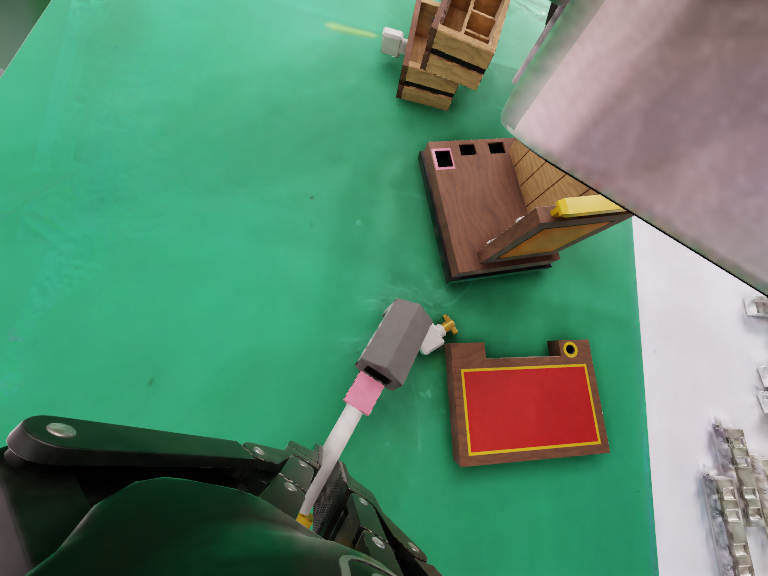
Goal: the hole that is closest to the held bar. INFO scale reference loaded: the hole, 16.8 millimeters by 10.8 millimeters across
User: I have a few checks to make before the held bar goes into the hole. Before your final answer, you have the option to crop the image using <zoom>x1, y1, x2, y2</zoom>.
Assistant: <zoom>300, 310, 460, 470</zoom>
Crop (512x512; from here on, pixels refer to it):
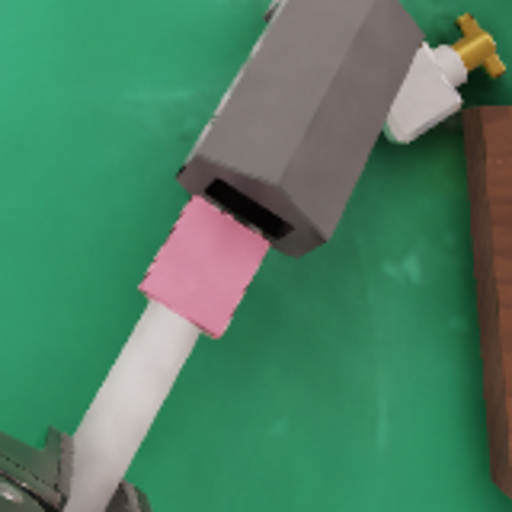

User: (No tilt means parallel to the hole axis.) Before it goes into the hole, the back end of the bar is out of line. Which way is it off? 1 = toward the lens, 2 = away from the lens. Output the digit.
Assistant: 2

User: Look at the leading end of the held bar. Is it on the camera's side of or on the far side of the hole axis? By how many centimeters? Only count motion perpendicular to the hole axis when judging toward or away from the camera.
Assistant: camera's side, 0.06 cm

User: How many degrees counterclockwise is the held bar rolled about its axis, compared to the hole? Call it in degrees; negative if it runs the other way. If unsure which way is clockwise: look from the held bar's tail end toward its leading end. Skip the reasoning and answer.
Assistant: 4

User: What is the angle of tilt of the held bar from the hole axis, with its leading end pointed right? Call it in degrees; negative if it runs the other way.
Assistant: 0
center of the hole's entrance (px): (248, 209)
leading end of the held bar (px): (229, 220)
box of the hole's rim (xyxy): [202, 176, 296, 240]
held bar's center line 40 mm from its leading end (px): (104, 444)
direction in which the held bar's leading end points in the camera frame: [0.48, -0.76, 0.43]
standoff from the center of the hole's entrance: 0.37 cm
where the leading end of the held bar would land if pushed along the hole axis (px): (238, 202)
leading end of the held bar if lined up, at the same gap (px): (238, 227)
